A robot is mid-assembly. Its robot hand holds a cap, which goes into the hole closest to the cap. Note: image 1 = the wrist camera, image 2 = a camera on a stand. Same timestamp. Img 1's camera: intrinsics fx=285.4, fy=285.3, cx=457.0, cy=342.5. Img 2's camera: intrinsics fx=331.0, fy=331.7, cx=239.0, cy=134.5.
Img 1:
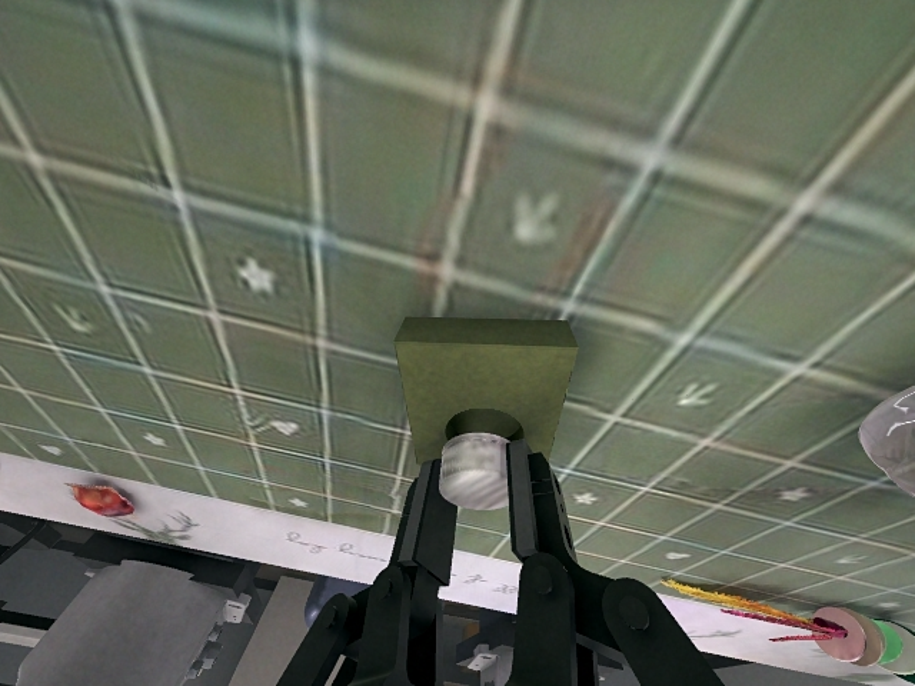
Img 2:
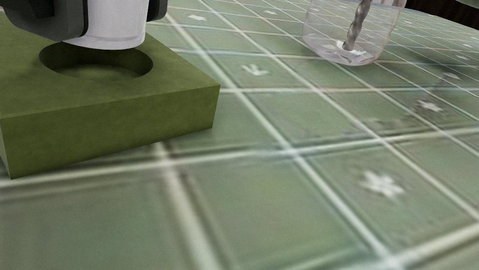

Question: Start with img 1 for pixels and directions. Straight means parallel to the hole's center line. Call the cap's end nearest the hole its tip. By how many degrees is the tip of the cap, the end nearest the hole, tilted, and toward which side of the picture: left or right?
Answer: 2° to the left
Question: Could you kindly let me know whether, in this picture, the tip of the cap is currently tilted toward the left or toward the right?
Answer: The tip is tilted toward the left.
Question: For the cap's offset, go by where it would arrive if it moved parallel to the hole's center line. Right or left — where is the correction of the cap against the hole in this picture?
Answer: Right
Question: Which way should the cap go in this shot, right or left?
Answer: It should go right.
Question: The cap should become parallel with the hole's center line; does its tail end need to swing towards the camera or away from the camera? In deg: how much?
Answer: 3 deg towards
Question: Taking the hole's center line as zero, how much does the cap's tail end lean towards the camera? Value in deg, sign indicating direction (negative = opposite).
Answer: -3
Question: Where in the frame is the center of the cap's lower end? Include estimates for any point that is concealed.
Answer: (479, 454)
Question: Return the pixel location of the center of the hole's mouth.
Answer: (484, 435)
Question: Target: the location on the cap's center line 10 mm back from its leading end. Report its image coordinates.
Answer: (479, 477)
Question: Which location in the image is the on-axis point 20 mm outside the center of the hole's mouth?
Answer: (482, 477)
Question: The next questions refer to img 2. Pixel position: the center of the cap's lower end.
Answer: (93, 29)
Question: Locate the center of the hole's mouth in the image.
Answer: (99, 58)
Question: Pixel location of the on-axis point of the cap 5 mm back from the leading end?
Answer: (94, 13)
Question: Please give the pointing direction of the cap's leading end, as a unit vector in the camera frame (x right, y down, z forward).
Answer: [-0.27, 0.81, 0.52]
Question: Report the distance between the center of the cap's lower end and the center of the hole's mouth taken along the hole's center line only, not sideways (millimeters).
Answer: 9.8
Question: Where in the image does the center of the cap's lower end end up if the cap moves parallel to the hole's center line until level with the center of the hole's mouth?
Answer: (94, 58)
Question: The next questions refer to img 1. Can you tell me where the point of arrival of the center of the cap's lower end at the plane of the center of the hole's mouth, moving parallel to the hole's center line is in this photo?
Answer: (480, 434)
